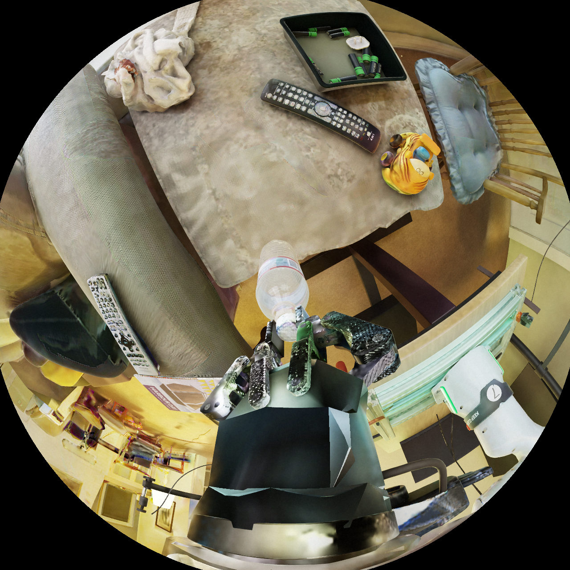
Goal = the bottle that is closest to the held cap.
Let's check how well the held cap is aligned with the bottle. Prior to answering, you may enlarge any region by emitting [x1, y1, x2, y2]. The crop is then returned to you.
[240, 270, 340, 370]
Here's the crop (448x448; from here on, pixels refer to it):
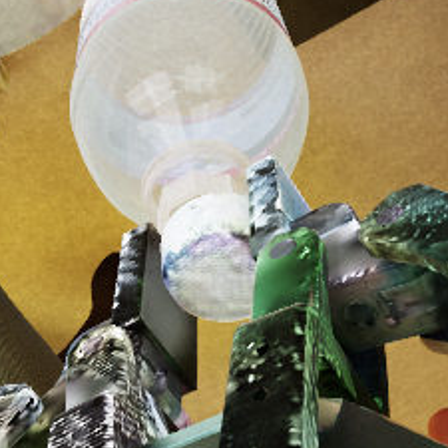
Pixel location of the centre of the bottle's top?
x=205, y=227
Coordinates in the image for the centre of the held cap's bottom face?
x=224, y=245
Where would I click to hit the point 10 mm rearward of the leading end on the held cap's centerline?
x=226, y=273
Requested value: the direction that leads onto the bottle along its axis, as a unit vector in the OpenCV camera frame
[-0.08, -0.48, 0.88]
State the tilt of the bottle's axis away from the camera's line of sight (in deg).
38.8°
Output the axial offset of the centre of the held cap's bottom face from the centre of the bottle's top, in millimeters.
11.8 mm
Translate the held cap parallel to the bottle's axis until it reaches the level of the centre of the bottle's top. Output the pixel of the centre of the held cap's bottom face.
x=219, y=211
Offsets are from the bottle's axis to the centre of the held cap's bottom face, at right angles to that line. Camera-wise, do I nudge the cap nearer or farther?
farther
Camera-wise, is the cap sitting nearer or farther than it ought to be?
nearer
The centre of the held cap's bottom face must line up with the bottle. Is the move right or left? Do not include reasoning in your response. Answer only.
left
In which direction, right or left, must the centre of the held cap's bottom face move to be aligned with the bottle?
left
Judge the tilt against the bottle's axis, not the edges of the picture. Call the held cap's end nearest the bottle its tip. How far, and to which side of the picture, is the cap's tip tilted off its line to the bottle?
2.4° to the right
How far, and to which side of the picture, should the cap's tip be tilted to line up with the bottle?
2.4° to the left
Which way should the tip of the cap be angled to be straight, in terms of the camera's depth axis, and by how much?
Toward the camera, 5.7°
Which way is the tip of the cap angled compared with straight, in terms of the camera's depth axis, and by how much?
Away from the camera, 5.7°
